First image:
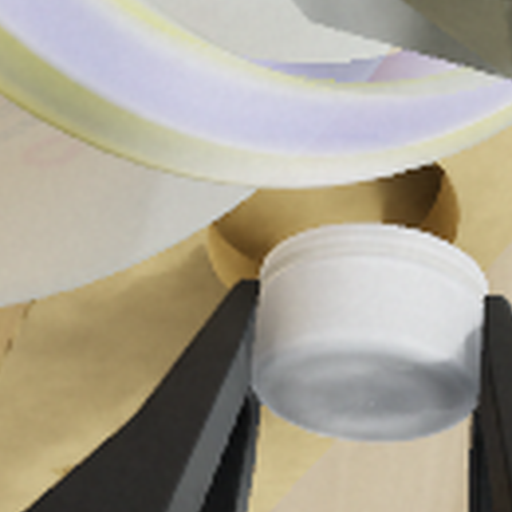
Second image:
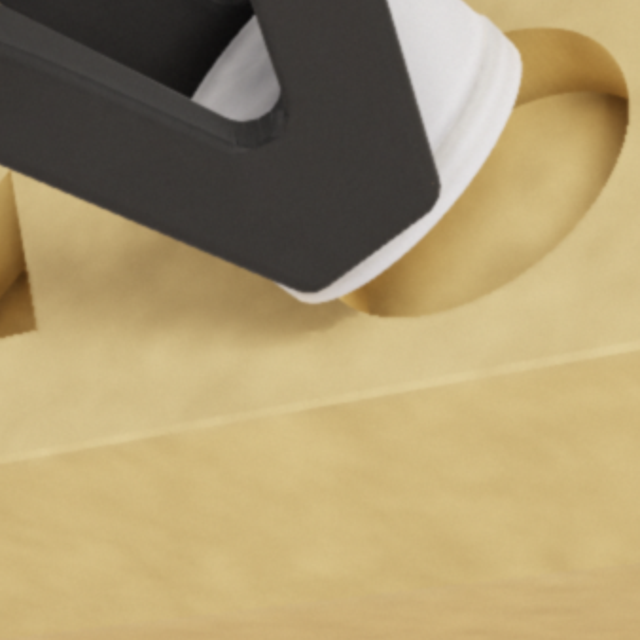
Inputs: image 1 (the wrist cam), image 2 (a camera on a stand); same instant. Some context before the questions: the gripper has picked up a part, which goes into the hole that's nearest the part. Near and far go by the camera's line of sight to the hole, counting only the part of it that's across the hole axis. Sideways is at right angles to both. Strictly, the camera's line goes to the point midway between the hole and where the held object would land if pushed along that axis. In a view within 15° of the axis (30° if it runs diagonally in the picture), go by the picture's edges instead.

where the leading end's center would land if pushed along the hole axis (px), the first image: x=364, y=252
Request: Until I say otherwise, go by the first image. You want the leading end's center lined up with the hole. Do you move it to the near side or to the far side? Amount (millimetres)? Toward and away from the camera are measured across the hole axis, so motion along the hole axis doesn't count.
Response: 4.6 mm to the near side
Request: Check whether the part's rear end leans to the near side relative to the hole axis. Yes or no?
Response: no
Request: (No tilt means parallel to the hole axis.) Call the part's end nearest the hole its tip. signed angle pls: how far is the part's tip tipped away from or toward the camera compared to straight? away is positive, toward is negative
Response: -9°
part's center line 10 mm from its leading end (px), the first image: x=367, y=356
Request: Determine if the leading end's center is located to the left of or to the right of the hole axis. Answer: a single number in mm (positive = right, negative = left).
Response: 3.3
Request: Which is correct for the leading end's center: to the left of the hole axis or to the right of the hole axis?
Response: right
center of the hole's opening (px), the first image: x=334, y=233
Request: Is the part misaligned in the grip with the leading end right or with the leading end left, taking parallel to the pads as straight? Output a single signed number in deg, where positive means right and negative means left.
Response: 0
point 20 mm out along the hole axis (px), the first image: x=359, y=348
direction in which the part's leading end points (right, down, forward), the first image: [0.06, -0.75, 0.66]
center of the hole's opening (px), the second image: x=465, y=167
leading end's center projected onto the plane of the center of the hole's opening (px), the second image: x=441, y=216
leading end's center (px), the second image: x=401, y=168
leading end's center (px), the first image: x=373, y=290
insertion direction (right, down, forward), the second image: [0.53, 0.62, 0.58]
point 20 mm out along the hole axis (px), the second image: x=349, y=26
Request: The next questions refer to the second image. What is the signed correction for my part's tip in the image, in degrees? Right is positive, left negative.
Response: -8°
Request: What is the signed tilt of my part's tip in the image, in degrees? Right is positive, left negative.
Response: 8°
